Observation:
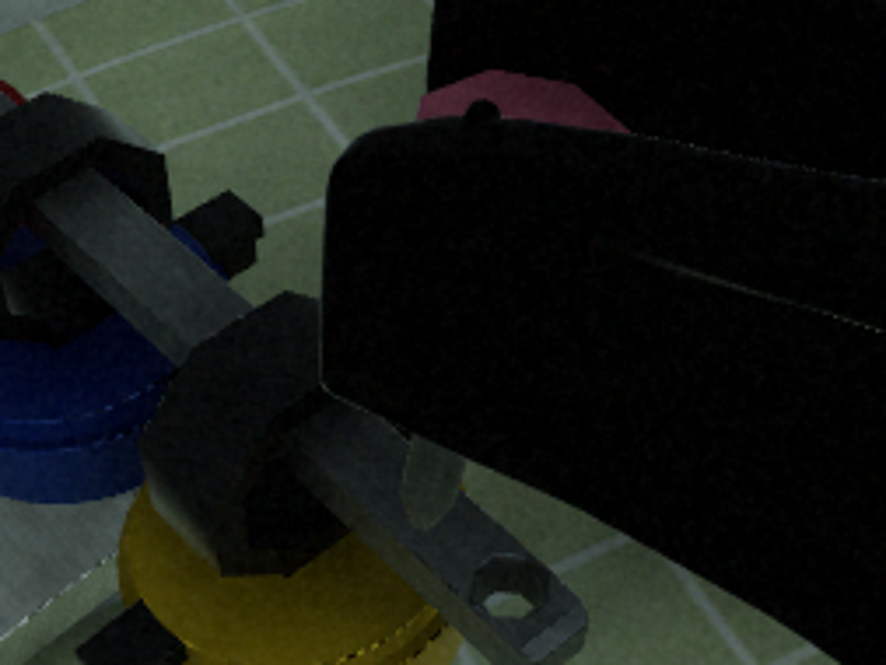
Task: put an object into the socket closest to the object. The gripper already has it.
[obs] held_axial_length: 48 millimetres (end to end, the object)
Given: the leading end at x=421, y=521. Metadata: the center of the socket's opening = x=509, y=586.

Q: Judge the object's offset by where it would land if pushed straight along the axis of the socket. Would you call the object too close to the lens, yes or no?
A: No
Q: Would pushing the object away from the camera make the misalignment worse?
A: Yes
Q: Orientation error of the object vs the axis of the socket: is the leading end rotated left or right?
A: Left
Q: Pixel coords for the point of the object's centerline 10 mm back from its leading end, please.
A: x=436, y=459
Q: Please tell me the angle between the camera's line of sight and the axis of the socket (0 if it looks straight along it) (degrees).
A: 33
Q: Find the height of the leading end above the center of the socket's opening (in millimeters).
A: 9
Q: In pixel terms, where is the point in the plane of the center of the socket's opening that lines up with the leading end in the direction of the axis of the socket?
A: x=420, y=574
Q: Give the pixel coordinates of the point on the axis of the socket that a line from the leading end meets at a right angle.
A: x=515, y=534
